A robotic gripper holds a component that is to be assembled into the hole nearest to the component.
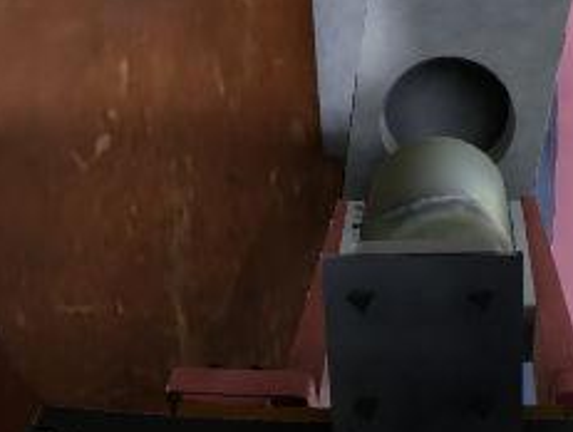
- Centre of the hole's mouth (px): (447, 122)
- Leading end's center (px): (437, 196)
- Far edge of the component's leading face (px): (440, 254)
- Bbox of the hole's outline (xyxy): [380, 56, 515, 186]
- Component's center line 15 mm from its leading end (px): (437, 221)
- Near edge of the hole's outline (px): (445, 56)
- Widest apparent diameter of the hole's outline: 135 px
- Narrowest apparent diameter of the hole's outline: 129 px
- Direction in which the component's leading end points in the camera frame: [0.02, -0.38, 0.92]
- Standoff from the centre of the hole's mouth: 7 mm
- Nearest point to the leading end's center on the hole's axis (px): (448, 130)
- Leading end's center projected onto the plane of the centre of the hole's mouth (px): (437, 186)
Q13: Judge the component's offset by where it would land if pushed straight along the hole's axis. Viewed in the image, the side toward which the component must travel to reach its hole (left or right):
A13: Right
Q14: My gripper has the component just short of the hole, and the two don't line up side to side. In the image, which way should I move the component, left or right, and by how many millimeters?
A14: Right, 4 mm
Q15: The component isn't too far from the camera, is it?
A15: Yes, it is.
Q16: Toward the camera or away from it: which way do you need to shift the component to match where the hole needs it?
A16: Toward
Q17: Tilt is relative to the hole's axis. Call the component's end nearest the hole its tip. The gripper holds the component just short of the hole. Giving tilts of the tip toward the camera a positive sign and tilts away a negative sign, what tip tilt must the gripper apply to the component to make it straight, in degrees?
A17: -3°
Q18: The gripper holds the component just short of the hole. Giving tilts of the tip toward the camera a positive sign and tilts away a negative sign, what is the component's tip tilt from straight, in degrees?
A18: +3°
